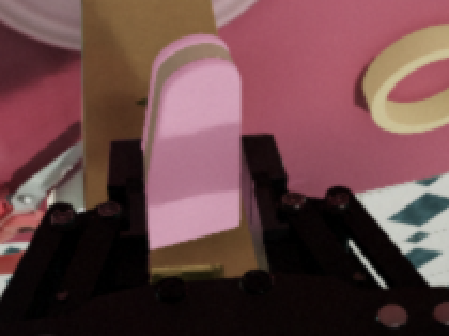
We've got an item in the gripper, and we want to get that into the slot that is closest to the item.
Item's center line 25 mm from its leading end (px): (189, 185)
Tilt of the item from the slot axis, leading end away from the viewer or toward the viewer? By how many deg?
3 degrees away
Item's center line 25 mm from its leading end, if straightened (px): (195, 182)
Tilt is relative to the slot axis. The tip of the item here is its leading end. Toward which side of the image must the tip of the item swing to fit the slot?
Left
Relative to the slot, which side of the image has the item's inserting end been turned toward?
Right
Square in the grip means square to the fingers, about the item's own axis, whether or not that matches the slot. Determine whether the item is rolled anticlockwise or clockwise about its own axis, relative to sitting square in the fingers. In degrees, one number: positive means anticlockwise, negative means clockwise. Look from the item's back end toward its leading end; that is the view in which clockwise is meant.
13
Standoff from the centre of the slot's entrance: 10.5 mm
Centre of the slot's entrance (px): (170, 285)
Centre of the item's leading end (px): (185, 226)
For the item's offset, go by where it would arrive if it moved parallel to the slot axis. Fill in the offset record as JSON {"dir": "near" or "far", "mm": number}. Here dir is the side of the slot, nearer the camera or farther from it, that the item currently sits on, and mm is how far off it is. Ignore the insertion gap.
{"dir": "far", "mm": 14.6}
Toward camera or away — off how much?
14.6 mm away from the camera.
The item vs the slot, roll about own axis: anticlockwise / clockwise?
Anticlockwise
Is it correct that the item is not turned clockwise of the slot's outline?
Yes
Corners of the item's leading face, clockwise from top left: (129, 225), (228, 200), (239, 227), (138, 253)
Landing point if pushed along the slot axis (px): (181, 243)
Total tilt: 5 degrees
